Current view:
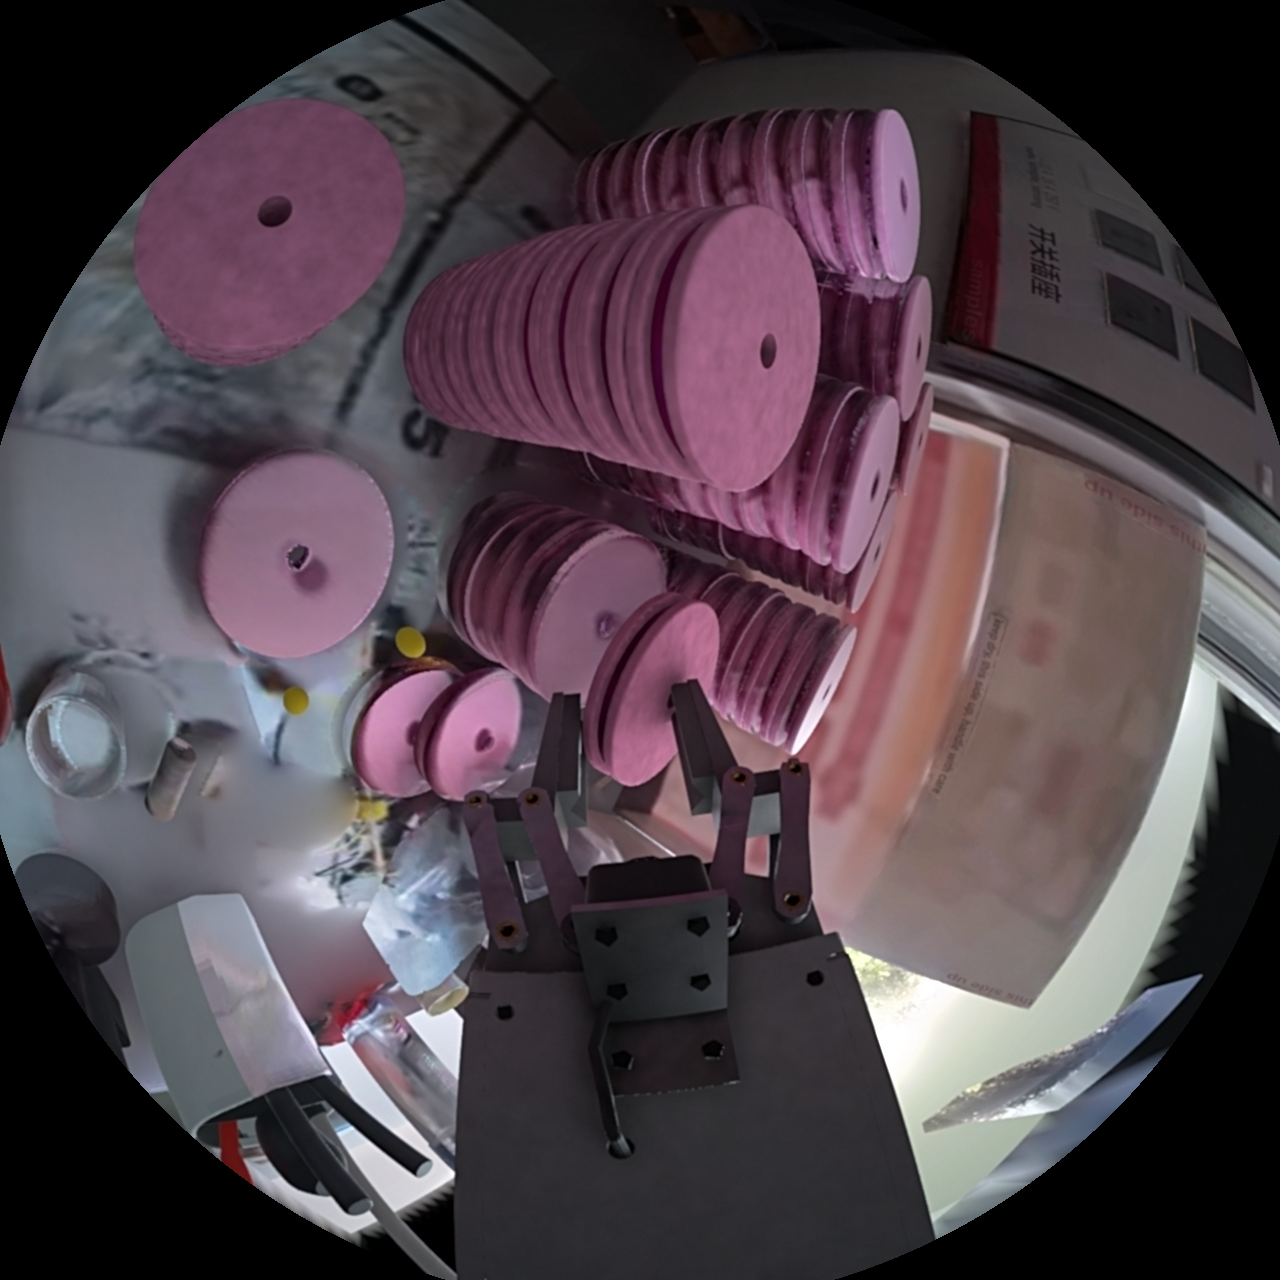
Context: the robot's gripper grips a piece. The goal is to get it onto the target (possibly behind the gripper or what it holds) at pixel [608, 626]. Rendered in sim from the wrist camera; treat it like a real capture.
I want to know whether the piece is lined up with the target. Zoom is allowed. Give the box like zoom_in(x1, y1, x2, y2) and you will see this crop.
zoom_in(410, 420, 810, 820)
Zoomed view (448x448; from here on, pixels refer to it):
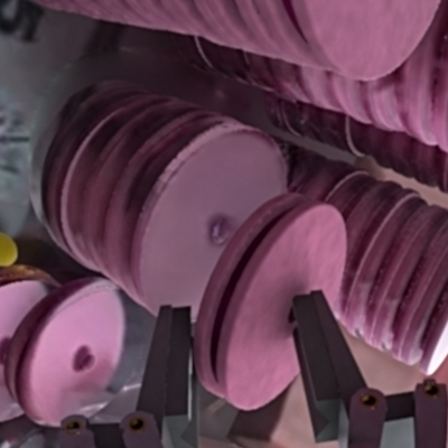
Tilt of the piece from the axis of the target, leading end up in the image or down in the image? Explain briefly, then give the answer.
Leading end at (262, 296)
10 mm back along its center line: (283, 305)
If it were straight, that would be at (281, 307)
The difference has a component of 2.5 px up in the image
At about 2.5 px/mm, that's 2.5 / 2.5 = 1.0 mm
Its tail end leans asin(1.0 / 10) = 6° that way, so its leading end points down in the image
Final answer: Down
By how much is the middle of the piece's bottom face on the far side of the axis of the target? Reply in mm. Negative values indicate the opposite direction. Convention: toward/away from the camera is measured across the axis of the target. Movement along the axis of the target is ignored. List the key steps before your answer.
Leading end at (262, 296), target at (222, 231)
Gap along the axis ≈ 24.8 mm
Pushed straight on, it lands at (218, 269)
Its miss has a component of 15.7 px away from the camera
Scale that way ≈ 1.3 px/mm
Offset = 15.7 / 1.3 = 12.1 mm
Final answer: +12.1
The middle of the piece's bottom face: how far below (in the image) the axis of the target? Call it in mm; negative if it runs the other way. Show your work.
Leading end at (262, 296), target at (222, 231)
Gap along the axis ≈ 24.8 mm
Pushed straight on, it lands at (218, 269)
Its miss has a component of 35.4 px down in the image
Scale that way ≈ 2.38 px/mm
Offset = 35.4 / 2.38 = 14.9 mm
Final answer: +14.9
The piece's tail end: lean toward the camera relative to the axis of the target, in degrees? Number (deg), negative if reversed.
-1
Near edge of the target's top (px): (161, 191)
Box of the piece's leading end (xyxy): [191, 192, 316, 392]
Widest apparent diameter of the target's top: 214 px
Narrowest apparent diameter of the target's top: 122 px
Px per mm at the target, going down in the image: 2.4
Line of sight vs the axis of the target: 56°
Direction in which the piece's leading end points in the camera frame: [-0.82, -0.33, 0.47]
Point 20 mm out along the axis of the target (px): (259, 251)
